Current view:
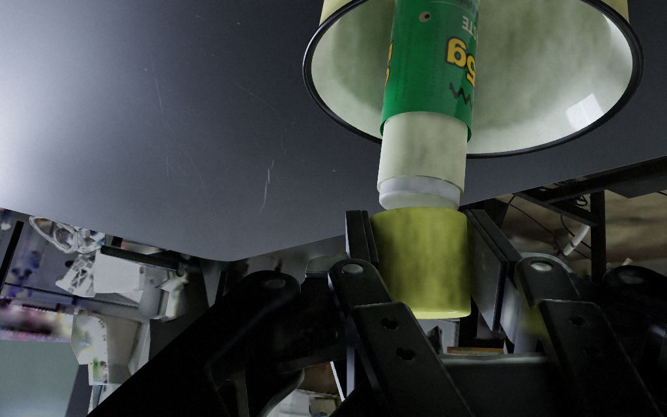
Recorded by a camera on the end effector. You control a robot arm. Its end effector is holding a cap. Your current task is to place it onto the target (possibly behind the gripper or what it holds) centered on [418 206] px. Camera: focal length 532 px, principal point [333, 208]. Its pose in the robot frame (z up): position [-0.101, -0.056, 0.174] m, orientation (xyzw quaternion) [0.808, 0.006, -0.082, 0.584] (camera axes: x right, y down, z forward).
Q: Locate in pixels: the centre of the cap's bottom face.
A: [417, 219]
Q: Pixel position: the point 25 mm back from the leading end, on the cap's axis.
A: [419, 299]
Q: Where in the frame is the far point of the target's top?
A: [417, 218]
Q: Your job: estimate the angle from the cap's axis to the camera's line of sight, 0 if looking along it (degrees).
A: 76°
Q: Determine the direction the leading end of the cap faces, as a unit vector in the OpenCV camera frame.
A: [0.01, -0.96, 0.27]
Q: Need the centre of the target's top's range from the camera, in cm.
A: 16.8 cm
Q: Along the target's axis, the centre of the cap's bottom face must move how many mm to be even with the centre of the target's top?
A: 3 mm
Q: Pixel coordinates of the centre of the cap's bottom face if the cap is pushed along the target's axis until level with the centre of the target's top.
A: [418, 208]
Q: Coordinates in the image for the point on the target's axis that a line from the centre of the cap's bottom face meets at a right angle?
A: [417, 217]
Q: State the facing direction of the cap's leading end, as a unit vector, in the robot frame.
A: [-0.12, 0.05, -0.99]
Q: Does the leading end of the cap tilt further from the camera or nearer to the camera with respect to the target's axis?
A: nearer
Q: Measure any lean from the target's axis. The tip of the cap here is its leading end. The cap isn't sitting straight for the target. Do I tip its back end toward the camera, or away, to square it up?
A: Toward
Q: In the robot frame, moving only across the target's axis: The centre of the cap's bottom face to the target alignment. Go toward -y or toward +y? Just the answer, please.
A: +y
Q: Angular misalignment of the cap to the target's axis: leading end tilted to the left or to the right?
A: left
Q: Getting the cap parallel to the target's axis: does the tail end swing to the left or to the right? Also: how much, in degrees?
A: left, 7°
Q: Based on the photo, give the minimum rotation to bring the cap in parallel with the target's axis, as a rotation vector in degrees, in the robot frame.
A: [-3, -7, 0]
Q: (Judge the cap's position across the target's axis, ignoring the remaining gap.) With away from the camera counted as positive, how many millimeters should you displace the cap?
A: -2 mm
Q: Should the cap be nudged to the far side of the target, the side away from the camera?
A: No
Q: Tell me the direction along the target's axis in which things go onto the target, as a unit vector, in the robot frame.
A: [0.00, 0.00, -1.00]
